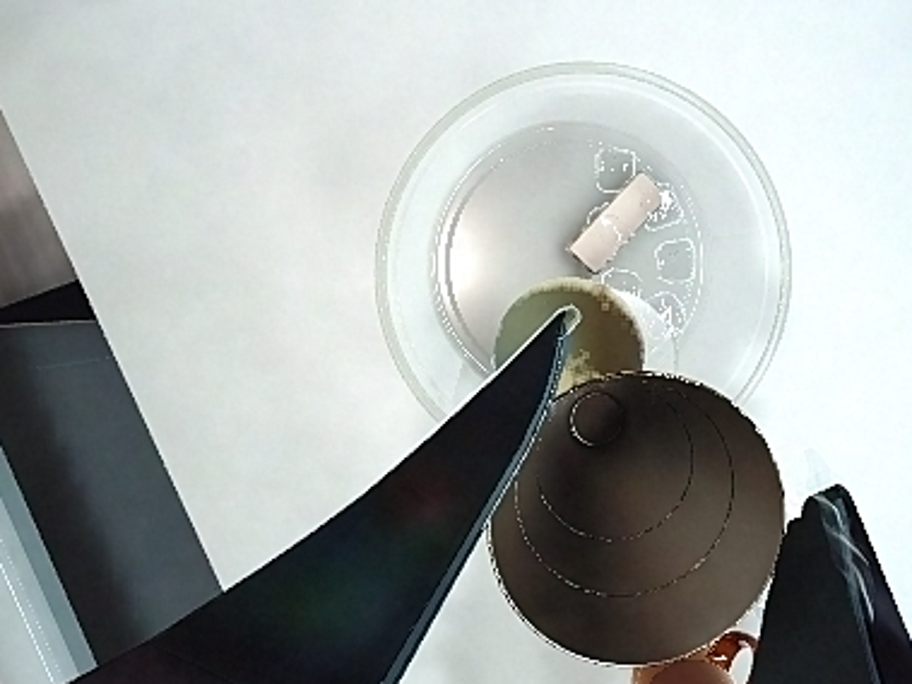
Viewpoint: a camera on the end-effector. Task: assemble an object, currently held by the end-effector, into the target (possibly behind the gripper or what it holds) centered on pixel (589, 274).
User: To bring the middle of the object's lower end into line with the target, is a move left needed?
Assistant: No

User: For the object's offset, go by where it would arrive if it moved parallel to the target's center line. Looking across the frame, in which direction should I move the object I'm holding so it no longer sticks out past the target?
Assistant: To the right.

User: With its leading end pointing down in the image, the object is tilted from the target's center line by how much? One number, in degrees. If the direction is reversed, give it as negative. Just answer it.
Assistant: 0

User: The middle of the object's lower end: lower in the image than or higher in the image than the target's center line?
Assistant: Lower

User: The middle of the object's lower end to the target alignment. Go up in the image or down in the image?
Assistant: Up
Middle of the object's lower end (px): (569, 352)
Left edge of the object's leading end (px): (494, 353)
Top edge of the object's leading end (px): (569, 277)
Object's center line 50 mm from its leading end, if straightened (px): (585, 388)
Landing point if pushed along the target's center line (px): (567, 348)
